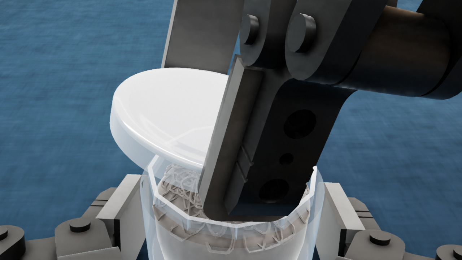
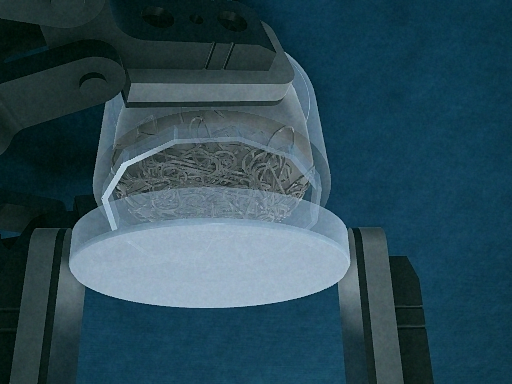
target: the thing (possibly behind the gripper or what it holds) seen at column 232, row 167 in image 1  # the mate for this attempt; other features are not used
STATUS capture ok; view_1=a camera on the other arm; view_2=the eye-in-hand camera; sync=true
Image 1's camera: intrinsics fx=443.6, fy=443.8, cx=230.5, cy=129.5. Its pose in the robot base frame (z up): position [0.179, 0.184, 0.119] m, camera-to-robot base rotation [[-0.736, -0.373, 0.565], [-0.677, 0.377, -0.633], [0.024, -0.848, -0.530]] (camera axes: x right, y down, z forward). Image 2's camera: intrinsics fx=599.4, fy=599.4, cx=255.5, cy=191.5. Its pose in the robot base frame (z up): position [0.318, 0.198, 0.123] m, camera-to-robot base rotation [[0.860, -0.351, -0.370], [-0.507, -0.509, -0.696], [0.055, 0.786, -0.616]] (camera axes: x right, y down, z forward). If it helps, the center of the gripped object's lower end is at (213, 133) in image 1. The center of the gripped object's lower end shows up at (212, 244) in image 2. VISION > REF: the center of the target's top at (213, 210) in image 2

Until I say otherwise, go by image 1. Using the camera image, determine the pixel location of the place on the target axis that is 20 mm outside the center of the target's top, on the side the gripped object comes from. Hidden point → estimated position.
(234, 112)

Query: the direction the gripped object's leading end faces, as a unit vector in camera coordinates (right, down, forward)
[-0.25, 0.84, 0.48]

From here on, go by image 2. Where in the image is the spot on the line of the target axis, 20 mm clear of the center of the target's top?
(214, 282)

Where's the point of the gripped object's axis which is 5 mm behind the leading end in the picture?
(212, 266)

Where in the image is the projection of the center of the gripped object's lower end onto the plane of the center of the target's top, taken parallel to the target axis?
(211, 195)

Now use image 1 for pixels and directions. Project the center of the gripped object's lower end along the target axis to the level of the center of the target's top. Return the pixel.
(213, 170)

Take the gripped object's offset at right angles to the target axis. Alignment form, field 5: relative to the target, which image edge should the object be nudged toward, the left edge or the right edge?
Right edge

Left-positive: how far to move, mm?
-6 mm

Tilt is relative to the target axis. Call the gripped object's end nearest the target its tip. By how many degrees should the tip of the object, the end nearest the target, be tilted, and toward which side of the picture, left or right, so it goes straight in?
13.3° to the right

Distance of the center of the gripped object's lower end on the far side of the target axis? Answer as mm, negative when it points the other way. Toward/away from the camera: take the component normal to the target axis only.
-2

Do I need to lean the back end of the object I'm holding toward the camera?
Yes.

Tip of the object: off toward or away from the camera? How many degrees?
Toward, 2.4°
